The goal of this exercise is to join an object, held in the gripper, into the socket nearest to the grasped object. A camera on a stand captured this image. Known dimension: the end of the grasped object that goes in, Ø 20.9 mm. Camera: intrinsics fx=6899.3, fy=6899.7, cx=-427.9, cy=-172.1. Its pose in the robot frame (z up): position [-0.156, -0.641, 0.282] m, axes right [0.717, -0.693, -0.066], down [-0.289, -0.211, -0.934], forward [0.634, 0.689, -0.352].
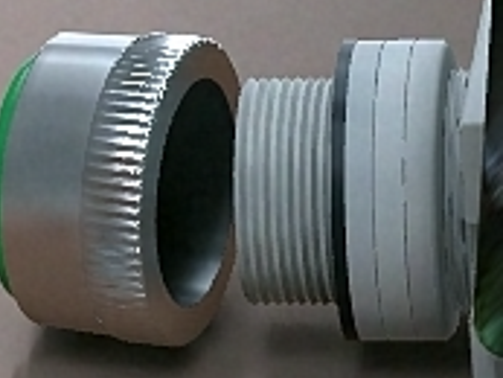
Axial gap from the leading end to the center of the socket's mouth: 4.4 mm
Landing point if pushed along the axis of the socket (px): (203, 186)
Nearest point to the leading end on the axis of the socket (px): (241, 197)

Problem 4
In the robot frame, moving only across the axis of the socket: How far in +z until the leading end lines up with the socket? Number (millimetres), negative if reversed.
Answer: +0.2
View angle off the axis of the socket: 70°
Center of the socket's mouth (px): (196, 192)

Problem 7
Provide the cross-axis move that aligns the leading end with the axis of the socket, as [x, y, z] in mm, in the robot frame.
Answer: [-1.6, -0.6, 0.2]

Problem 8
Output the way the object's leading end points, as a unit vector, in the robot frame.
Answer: [-0.57, 0.82, -0.03]
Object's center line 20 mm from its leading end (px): (465, 190)

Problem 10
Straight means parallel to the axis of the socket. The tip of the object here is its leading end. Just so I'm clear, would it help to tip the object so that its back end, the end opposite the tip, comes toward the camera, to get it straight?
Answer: Yes

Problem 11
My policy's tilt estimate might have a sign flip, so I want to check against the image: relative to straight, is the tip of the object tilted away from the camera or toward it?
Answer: The tip is tilted toward the camera.
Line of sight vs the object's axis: 83°
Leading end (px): (247, 191)
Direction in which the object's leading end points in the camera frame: [-0.98, 0.02, 0.22]

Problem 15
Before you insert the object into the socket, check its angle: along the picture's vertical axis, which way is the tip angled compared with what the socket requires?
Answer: Down
